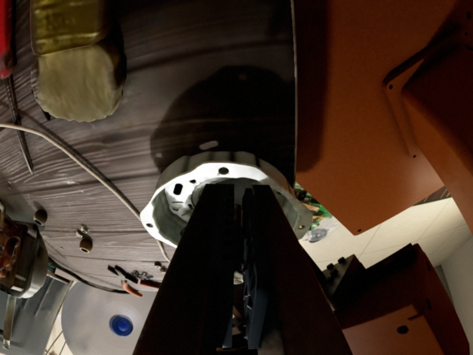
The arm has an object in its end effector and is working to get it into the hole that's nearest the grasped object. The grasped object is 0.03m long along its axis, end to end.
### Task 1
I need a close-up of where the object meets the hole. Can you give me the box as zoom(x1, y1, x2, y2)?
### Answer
zoom(150, 160, 290, 300)
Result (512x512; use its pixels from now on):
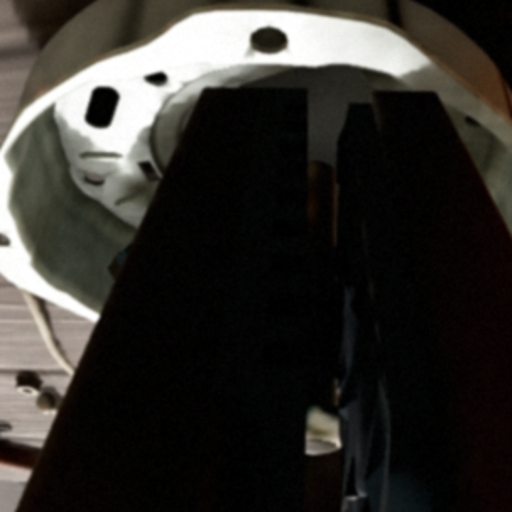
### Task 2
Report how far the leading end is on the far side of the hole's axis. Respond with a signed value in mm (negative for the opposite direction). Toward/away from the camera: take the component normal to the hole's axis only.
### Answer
1.7
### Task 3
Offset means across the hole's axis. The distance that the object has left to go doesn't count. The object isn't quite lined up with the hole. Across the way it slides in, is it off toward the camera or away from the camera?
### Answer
away
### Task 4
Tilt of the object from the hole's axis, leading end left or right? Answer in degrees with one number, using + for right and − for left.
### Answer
1
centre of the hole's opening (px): [269, 40]
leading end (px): [315, 168]
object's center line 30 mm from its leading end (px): [313, 444]
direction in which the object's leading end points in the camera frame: [0.01, -0.72, 0.69]
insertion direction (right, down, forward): [-0.01, -0.72, 0.70]
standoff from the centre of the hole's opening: 17.4 mm
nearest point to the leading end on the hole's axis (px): [264, 158]
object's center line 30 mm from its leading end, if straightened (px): [317, 444]
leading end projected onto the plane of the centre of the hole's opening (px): [314, 51]
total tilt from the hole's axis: 1°
